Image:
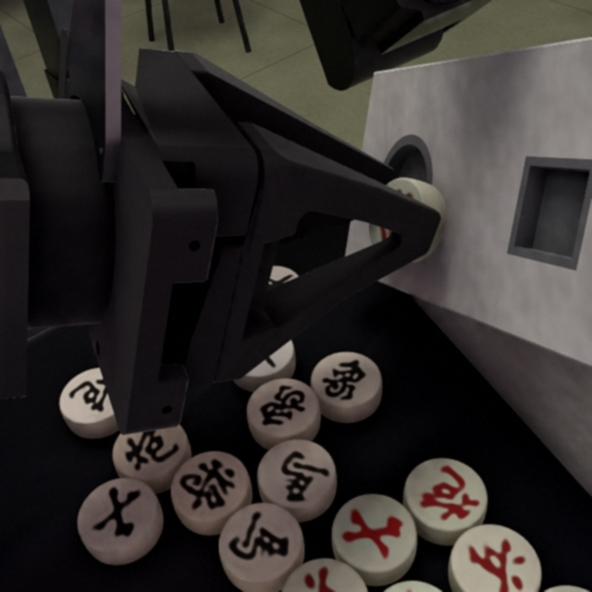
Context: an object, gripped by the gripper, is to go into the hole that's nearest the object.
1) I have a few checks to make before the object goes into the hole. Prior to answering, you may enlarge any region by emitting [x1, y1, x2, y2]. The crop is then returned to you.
[270, 100, 540, 370]
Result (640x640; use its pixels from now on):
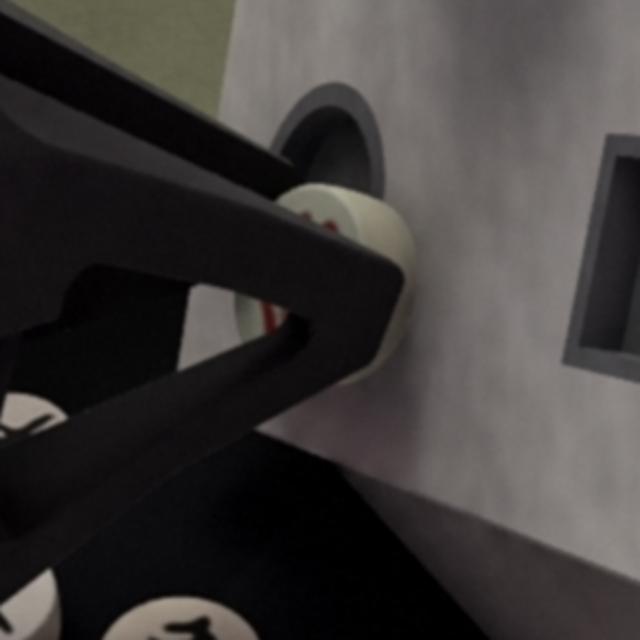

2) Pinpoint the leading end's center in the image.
(350, 292)

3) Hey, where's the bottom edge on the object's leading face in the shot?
(329, 385)

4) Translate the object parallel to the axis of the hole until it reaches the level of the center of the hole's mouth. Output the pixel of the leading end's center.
(367, 294)

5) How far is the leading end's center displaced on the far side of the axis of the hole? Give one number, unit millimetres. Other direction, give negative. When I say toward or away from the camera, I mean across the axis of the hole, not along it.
-18.6

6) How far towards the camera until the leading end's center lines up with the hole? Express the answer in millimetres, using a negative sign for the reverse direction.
-18.6

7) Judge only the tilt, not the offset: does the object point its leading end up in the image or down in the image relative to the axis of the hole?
Down

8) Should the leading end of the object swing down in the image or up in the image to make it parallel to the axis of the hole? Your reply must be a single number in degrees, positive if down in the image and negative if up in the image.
-5

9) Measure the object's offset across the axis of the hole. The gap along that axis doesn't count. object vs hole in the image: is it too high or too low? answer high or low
low

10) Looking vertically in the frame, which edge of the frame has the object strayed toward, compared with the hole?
The bottom edge

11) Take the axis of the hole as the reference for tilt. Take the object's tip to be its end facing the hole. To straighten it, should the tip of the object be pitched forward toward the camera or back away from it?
The tip should be pitched forward toward the camera.

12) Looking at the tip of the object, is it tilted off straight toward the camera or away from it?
Away
